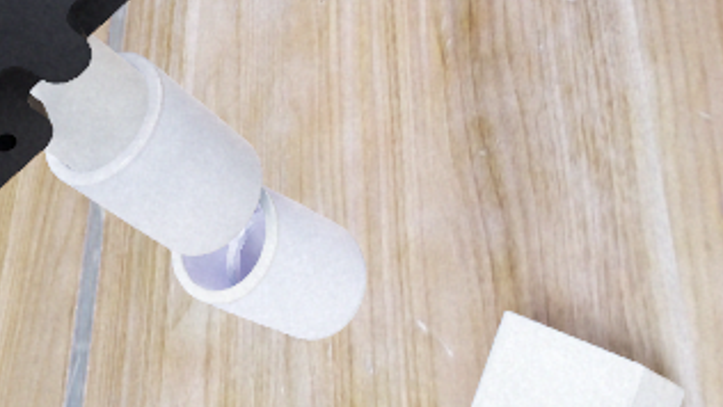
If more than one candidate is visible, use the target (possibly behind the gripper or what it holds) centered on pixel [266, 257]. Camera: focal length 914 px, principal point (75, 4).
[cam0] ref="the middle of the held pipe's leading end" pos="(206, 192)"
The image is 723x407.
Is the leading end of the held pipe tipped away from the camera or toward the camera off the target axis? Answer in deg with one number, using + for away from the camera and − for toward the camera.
1
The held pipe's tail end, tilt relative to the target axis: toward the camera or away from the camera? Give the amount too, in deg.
1° toward
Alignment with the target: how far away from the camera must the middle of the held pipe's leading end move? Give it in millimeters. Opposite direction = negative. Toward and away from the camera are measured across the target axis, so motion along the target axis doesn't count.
-1.7
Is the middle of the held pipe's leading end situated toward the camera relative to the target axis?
no
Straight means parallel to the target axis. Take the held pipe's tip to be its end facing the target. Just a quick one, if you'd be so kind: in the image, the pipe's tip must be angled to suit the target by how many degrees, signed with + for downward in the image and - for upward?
-7°
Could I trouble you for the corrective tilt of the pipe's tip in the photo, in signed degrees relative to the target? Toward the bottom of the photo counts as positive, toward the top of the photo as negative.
-7°
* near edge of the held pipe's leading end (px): (255, 214)
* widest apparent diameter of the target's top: 101 px
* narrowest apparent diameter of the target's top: 81 px
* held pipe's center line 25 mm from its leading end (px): (147, 150)
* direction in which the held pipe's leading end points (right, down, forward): [0.64, 0.52, 0.57]
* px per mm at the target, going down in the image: 3.8
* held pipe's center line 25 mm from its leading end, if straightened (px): (140, 160)
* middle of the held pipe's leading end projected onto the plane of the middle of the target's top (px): (274, 226)
